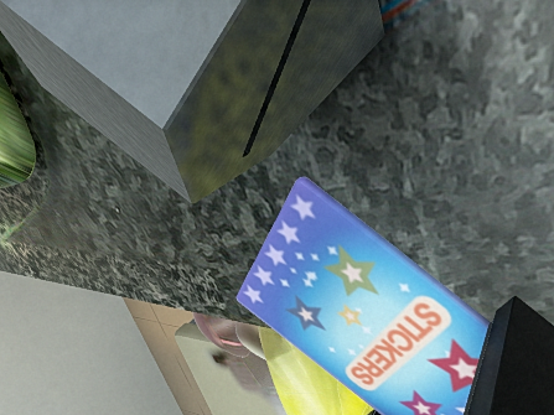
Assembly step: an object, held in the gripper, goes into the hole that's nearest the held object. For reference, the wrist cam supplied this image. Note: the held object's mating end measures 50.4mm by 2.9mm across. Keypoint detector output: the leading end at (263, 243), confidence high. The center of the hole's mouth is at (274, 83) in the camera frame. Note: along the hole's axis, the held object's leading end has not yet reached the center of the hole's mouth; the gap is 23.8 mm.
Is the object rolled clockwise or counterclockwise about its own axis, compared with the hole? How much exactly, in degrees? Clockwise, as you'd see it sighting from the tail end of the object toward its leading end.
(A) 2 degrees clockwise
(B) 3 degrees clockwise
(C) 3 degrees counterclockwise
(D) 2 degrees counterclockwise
A
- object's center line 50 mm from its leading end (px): (411, 359)
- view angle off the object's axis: 79 degrees
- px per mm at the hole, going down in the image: 3.9
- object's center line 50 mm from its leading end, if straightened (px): (411, 359)
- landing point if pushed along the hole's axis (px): (189, 185)
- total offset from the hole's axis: 34.7 mm
